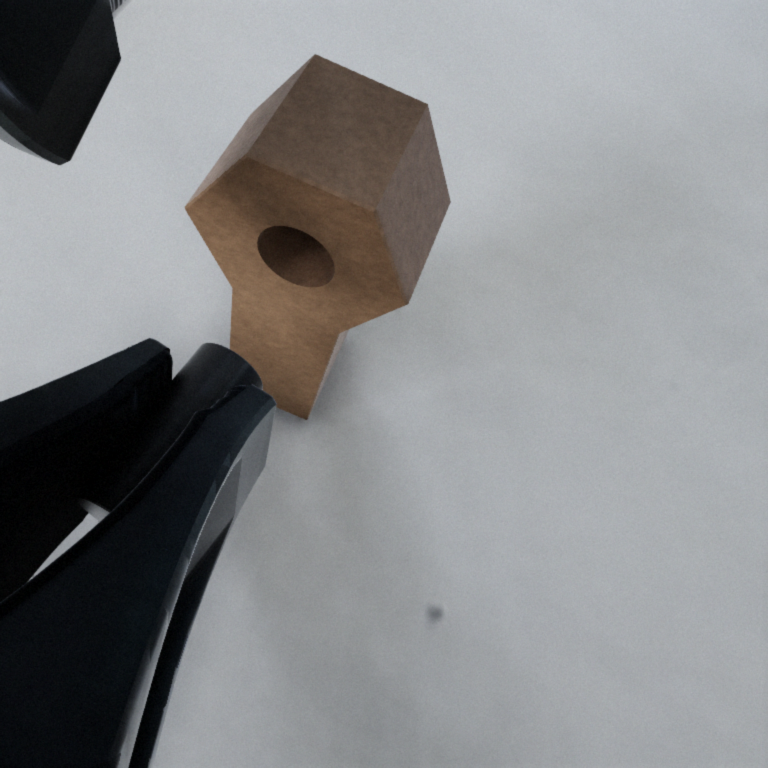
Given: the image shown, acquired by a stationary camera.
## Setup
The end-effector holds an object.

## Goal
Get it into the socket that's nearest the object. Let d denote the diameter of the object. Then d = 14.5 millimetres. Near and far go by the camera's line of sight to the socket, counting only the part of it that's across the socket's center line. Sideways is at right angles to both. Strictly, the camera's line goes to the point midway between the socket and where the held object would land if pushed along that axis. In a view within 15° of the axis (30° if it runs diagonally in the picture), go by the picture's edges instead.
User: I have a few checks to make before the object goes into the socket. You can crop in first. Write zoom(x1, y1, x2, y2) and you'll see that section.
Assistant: zoom(50, 170, 480, 600)
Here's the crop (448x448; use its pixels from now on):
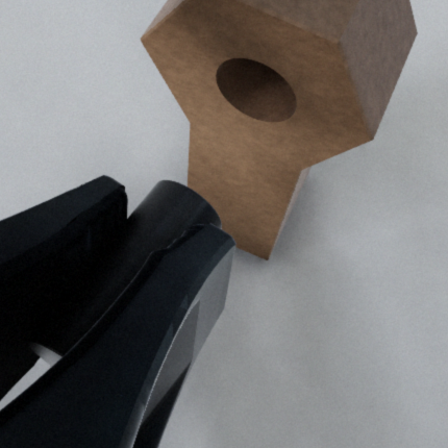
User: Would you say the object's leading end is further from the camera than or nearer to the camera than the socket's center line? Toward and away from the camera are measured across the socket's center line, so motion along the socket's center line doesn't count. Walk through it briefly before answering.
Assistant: Leading end at (189, 206), socket at (256, 91)
Gap along the axis ≈ 23.9 mm
Pushed straight in, it lands at (240, 114)
Its miss has a component of 27.5 px further from the camera
Scale that way ≈ 3.01 px/mm
Offset = 27.5 / 3.01 = 9.1 mm
Answer: Further
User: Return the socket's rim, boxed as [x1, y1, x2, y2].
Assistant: [215, 58, 296, 122]
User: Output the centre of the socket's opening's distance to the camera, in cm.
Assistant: 14.3 cm
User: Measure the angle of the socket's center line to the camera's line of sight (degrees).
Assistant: 53°
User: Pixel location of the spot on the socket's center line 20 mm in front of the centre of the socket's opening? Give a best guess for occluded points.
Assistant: (212, 170)
